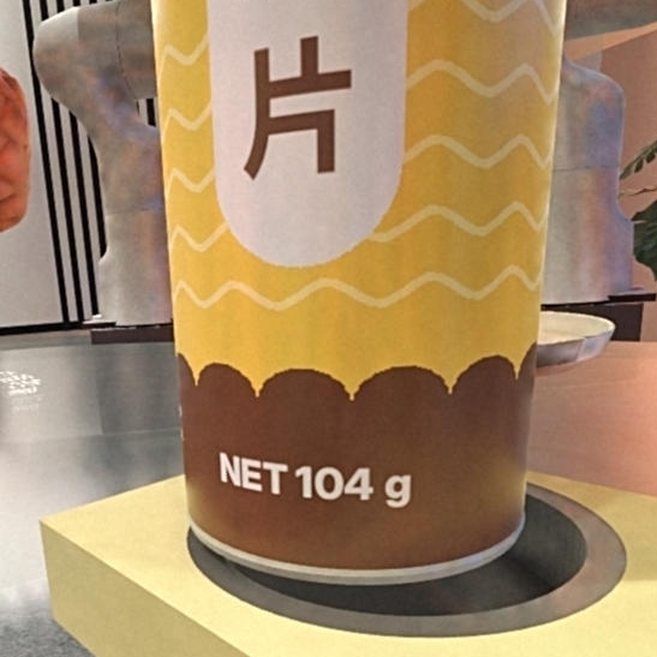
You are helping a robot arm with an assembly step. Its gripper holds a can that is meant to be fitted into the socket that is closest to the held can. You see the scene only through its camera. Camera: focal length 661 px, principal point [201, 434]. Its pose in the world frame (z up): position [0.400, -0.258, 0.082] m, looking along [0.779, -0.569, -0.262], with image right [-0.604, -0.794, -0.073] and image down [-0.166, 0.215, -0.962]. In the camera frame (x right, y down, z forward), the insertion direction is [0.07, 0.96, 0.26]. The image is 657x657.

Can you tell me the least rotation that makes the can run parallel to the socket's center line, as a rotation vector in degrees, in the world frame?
[0, 1, 0]
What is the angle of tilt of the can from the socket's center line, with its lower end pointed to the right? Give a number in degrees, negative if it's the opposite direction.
-1
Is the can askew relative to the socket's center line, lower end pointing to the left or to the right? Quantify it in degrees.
1° left
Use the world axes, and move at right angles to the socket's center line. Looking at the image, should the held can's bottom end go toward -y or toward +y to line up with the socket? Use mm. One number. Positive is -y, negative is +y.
+2.4
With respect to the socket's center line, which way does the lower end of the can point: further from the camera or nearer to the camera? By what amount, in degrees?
1° further
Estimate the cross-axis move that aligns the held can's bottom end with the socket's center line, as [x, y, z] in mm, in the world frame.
[-8.9, -2.4, 0.0]
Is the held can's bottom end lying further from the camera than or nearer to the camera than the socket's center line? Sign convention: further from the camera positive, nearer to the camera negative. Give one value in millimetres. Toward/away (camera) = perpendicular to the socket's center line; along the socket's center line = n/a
+3.8
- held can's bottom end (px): [346, 506]
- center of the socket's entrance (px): [388, 524]
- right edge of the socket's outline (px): [580, 529]
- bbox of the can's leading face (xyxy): [187, 456, 523, 586]
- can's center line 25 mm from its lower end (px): [346, 390]
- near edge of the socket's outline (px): [395, 616]
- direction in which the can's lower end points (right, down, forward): [0.06, 0.96, 0.28]
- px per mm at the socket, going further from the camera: 2.0
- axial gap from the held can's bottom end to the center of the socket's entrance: 2.3 mm
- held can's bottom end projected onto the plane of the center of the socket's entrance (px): [346, 516]
